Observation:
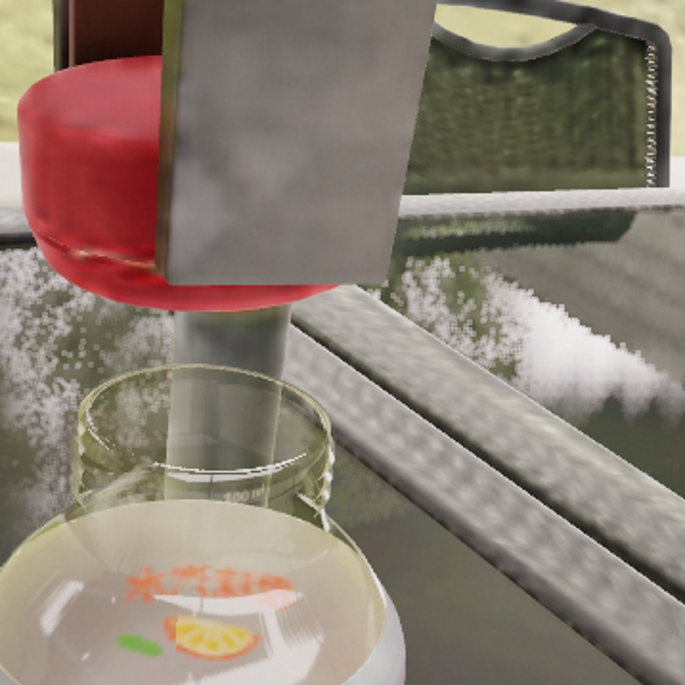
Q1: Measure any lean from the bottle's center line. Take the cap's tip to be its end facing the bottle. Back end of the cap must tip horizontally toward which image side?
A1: Right

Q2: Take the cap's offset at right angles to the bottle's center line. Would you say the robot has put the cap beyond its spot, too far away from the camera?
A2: Yes

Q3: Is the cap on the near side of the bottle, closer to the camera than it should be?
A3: No

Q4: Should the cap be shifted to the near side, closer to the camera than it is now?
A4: Yes

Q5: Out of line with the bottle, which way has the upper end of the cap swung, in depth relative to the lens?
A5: Toward the lens

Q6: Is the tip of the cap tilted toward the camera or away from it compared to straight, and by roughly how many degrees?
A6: Away from the camera, 4°

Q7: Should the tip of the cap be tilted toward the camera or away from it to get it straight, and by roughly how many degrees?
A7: Toward the camera, 4°
